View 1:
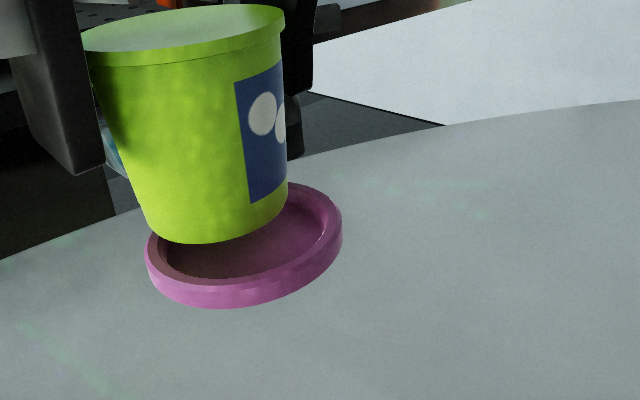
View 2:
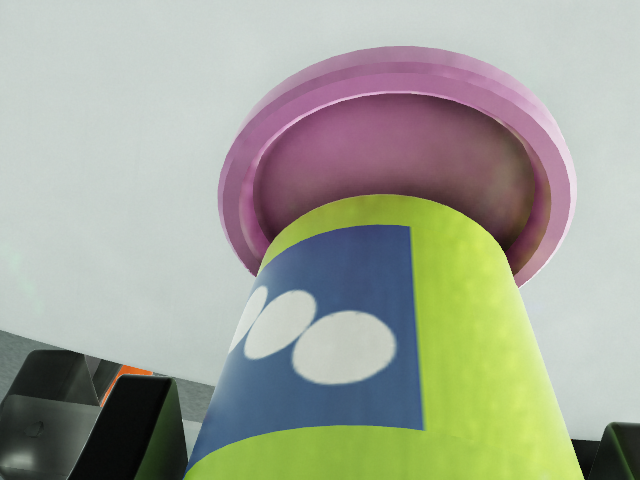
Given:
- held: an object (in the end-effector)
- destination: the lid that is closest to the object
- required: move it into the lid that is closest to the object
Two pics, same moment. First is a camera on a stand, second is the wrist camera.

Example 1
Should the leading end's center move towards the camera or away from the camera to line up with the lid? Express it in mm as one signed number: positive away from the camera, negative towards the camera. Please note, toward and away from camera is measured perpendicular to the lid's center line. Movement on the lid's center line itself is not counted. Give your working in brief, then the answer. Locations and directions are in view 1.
View 1: leading end at (219,206), lid at (243,225)
View 2: leading end at (381,282), lid at (388,223)
Let g be the gap along the axis, d the offset away from view 1's camera, and s the offset to the right in view 1
s ≈ -5.1 mm
In view 1 it looks 6.0 mm out along the axis: 0.87 g + 0.49 d + 0.01 s = 6.0
In view 2 it looks -0.6 mm across the axis (right is positive): -0.54 d - 0.84 s = -0.6
Solving: g = 1.9 mm, d = 9.0 mm
Answer: -9.0
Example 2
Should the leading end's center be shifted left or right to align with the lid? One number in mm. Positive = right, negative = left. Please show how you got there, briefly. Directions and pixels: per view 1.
Leading end at (219,206), lid at (243,225)
Gap along the axis ≈ 1.7 mm
Pushed straight in, it lands at (220,212)
Its miss has a component of 20.3 px left
Scale that way ≈ 3.99 px/mm
Offset = 20.3 / 3.99 = 5.1 mm
Answer: 5.1
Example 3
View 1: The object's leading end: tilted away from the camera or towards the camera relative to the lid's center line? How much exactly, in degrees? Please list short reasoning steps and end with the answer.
Leading end at (219,206)
30 mm back along its center line: (197,94)
If it were straight, that would be at (197,94)
The difference has a component of 0.2 px away from the camera
At about 1.21 px/mm, that's 0.2 / 1.21 = 0.2 mm
Its tail end leans asin(0.2 / 30) = 0° that way
Answer: 0°
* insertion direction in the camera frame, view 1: [0.09, 0.88, 0.47]
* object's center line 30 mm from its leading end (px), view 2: (369,468)
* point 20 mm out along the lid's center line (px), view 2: (383,333)
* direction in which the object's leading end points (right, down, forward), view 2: [0.12, -0.67, 0.73]
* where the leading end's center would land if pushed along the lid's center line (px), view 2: (382,274)
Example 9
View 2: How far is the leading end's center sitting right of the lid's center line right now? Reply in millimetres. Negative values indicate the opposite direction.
-0.6
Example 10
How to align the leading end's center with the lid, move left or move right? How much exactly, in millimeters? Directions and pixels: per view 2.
right, 0.6 mm
